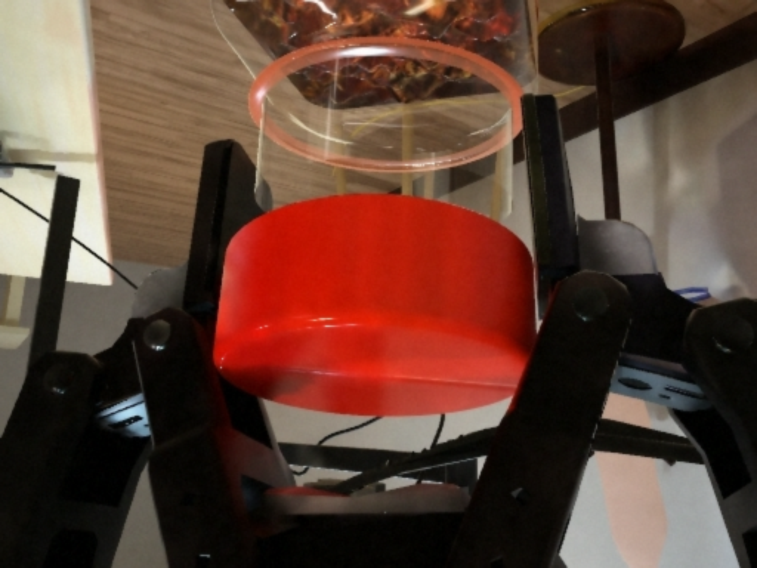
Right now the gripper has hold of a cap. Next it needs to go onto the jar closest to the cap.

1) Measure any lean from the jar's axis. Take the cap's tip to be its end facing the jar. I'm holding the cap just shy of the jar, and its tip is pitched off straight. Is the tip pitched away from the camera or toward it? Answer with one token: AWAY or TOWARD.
AWAY
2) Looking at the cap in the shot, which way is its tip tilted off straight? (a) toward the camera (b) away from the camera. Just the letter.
b
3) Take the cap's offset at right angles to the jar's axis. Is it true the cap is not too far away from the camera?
Yes
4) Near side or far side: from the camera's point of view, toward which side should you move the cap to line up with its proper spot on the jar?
Far side
